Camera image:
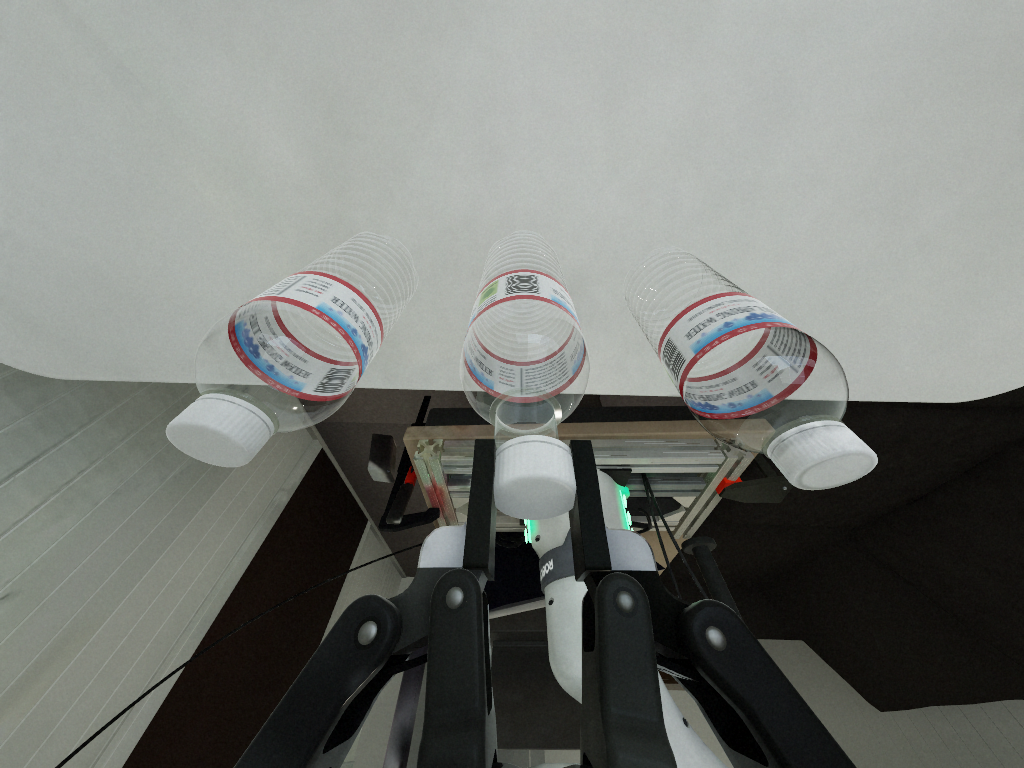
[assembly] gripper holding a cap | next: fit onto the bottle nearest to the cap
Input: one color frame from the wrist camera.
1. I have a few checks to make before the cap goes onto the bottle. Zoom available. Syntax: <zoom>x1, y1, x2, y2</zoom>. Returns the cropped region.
<zoom>480, 350, 660, 530</zoom>
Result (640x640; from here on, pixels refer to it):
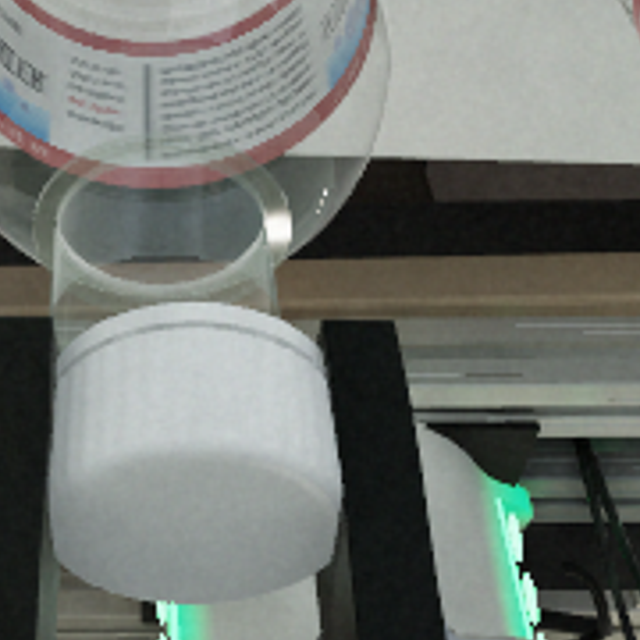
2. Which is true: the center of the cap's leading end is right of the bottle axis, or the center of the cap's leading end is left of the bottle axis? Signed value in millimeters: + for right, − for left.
2.5
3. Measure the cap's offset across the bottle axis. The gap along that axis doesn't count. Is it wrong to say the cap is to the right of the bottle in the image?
No
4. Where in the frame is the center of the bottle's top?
(161, 238)
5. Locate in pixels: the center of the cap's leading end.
(189, 396)
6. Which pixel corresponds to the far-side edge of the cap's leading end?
(191, 477)
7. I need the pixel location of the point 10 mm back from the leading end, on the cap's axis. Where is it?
(193, 487)
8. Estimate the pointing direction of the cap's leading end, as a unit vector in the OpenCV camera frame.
[0.02, -0.63, 0.78]
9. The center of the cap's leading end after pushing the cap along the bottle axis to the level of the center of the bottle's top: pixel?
(183, 236)
